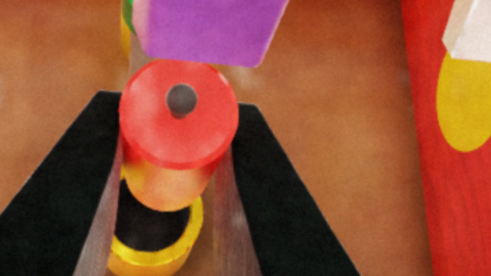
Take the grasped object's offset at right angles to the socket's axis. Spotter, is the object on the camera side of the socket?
No
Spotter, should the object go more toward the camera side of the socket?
Yes
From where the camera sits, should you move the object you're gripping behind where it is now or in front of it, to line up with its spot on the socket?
In front
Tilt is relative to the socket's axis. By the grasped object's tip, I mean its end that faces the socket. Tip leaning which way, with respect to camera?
Away from the camera.
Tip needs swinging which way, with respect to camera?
Toward the camera.
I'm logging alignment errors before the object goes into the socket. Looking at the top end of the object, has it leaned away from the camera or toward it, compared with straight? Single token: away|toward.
toward
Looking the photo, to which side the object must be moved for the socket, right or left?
Left
